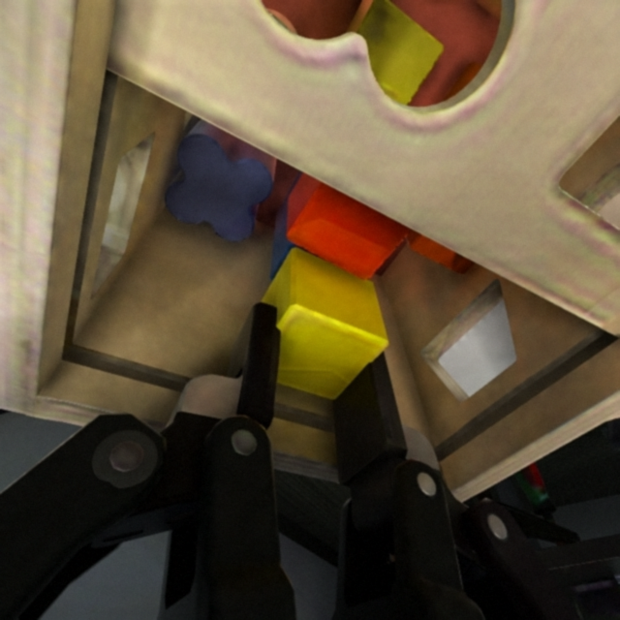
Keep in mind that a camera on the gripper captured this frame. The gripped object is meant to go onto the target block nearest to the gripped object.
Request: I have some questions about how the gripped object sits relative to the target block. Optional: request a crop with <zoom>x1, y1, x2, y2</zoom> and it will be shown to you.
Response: <zoom>190, 150, 450, 410</zoom>
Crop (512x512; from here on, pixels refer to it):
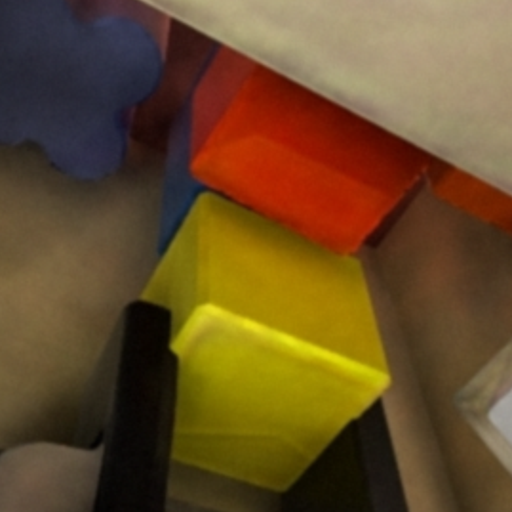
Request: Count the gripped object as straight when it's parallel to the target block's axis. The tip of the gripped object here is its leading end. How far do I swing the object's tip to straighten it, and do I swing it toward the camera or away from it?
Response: 2°, away from the camera
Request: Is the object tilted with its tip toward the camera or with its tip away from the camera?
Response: It's tilted 2° with its tip toward the camera.
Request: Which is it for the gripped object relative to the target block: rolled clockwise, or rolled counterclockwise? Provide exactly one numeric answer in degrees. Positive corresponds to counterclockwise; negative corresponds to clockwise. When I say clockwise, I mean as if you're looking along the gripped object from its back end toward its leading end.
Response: 1
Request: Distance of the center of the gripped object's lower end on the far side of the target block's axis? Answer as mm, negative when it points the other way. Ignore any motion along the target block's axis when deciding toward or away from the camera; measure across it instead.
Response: -2.4
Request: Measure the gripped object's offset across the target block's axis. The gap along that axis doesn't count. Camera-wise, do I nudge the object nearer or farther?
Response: farther
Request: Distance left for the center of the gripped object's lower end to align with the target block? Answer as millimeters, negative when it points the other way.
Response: -2.9
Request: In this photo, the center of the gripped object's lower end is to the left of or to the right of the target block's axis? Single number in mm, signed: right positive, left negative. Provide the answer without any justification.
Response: -2.9
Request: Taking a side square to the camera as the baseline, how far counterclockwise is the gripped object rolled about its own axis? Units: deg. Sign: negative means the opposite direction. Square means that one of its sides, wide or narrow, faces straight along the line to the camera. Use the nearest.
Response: -31
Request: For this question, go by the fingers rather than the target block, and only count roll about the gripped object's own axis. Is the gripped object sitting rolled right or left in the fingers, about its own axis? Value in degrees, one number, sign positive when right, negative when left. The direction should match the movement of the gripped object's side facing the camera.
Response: 0
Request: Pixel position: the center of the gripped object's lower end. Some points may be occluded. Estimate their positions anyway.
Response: (242, 289)
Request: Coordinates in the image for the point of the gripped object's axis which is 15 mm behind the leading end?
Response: (245, 350)
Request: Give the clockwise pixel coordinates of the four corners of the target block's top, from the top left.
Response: (224, 137), (358, 204), (278, 310), (154, 257)
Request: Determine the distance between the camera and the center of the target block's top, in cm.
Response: 14.1 cm
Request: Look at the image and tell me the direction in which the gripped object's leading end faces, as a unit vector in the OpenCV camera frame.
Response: [-0.02, -0.66, 0.75]
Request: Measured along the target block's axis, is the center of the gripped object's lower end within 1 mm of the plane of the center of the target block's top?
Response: no
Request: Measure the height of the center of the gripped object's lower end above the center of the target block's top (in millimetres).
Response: 21.4 mm
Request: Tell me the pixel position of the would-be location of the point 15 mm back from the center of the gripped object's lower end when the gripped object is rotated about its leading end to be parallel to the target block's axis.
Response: (245, 348)
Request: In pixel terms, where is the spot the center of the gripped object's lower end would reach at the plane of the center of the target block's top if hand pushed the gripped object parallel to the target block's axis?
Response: (238, 222)
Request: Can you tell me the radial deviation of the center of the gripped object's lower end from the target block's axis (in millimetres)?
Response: 3.8 mm
